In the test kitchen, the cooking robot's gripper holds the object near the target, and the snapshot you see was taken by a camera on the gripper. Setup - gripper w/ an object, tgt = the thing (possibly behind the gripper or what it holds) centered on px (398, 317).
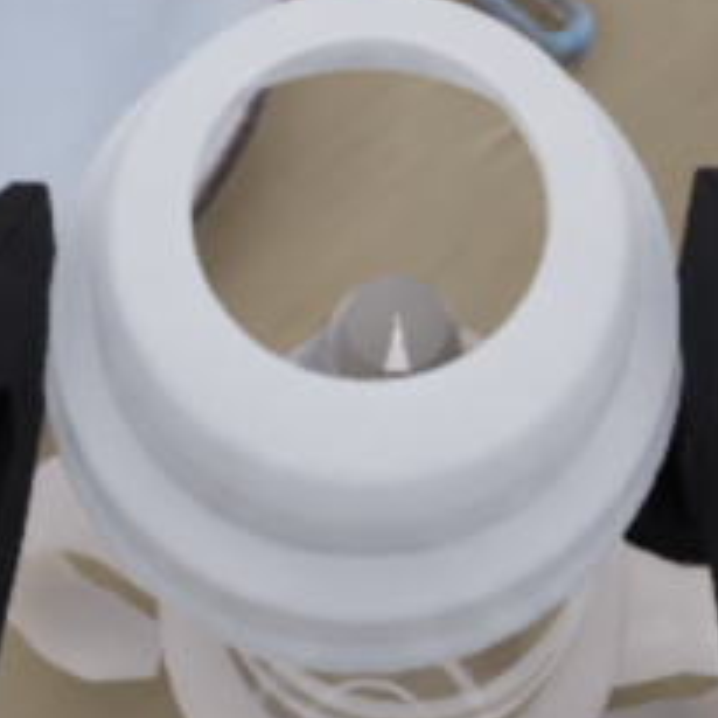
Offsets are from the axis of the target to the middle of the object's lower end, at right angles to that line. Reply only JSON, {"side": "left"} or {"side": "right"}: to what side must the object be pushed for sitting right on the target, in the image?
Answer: {"side": "right"}

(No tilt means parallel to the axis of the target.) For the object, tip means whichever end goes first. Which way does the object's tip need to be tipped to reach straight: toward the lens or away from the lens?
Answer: Toward the lens, by 9°.

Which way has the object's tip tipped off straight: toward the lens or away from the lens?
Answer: Away from the lens, by 9°.

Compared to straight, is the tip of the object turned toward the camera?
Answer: No

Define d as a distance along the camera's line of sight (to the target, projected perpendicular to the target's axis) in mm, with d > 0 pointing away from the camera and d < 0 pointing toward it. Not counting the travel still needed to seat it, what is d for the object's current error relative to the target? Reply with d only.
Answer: -5.9

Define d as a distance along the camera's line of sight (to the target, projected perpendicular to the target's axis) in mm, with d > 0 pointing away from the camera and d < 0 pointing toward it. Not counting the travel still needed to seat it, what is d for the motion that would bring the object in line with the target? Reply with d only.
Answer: 5.9

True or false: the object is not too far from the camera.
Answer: True
